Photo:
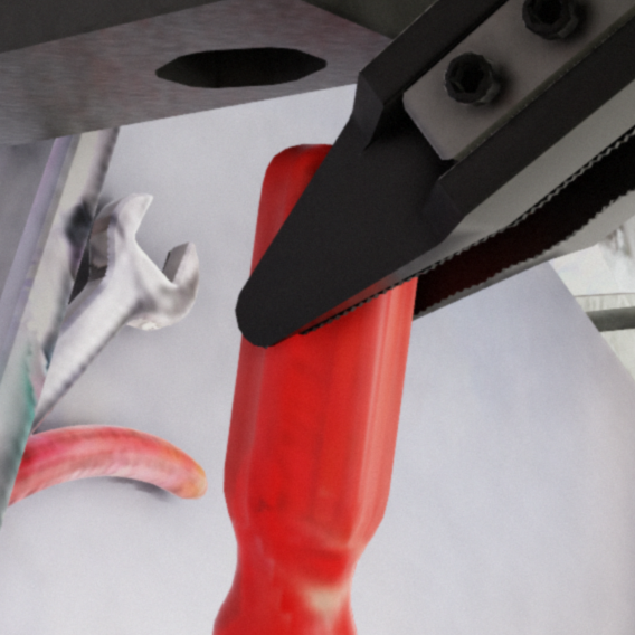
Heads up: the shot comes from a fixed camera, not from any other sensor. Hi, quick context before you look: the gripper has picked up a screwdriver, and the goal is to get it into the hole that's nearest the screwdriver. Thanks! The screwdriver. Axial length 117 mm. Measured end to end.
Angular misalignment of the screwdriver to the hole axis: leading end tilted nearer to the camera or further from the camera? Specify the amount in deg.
Nearer, 6°
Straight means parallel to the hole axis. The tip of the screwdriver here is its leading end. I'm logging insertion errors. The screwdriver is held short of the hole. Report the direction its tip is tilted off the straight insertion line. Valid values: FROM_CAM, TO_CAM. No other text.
TO_CAM
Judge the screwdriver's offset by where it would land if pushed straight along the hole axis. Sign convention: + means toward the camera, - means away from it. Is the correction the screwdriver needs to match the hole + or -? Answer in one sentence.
The correction is -.
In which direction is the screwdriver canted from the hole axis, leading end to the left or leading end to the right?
Right
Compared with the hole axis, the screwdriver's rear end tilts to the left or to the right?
Left
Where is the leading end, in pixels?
(351, 148)
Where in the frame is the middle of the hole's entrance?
(240, 69)
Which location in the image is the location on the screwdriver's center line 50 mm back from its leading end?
(294, 540)
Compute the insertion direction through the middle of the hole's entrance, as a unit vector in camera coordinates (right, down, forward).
[-0.04, -0.99, 0.13]
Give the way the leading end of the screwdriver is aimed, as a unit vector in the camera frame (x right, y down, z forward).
[0.14, -0.99, 0.00]
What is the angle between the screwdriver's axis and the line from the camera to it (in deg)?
86°
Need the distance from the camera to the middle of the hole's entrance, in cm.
17.0 cm
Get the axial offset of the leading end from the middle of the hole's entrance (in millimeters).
12 mm
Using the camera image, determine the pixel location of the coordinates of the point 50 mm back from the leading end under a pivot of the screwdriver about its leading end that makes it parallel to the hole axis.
(373, 553)
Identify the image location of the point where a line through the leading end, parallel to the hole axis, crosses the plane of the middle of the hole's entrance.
(346, 57)
